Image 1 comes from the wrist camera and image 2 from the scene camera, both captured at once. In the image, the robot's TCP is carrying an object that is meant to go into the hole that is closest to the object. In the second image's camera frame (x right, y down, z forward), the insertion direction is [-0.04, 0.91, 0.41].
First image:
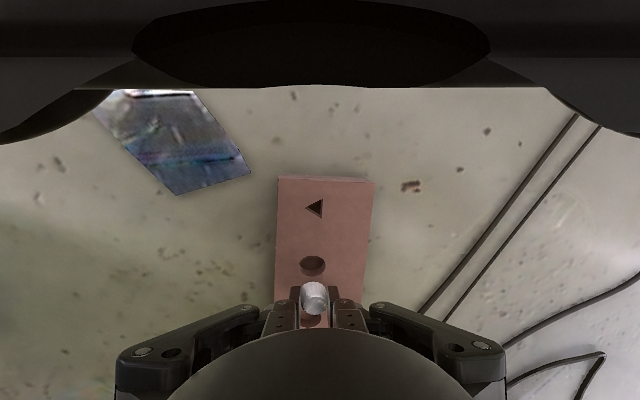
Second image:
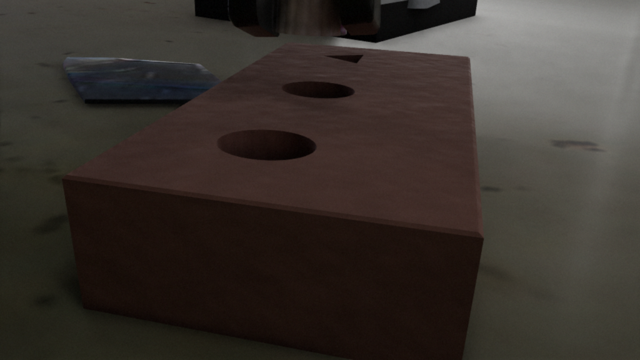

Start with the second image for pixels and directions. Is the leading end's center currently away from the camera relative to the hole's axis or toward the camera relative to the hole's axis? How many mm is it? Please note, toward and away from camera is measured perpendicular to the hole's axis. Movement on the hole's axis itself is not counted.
Toward, 10.3 mm
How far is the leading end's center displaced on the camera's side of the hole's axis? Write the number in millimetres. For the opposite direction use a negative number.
10.3
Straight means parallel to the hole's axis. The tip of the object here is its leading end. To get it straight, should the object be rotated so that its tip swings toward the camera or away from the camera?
Away from the camera
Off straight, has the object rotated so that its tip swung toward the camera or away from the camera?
Toward the camera
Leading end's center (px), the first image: [312, 292]
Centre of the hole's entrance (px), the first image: [312, 266]
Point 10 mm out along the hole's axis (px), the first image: [313, 273]
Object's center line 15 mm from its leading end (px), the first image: [314, 304]
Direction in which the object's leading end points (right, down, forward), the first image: [-0.11, -0.18, 0.98]
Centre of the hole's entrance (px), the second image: [318, 89]
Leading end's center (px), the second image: [308, 31]
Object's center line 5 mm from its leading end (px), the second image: [309, 10]
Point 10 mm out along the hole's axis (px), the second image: [319, 53]
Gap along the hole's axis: 17.1 mm
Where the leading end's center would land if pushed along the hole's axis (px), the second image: [306, 99]
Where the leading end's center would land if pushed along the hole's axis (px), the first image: [310, 279]
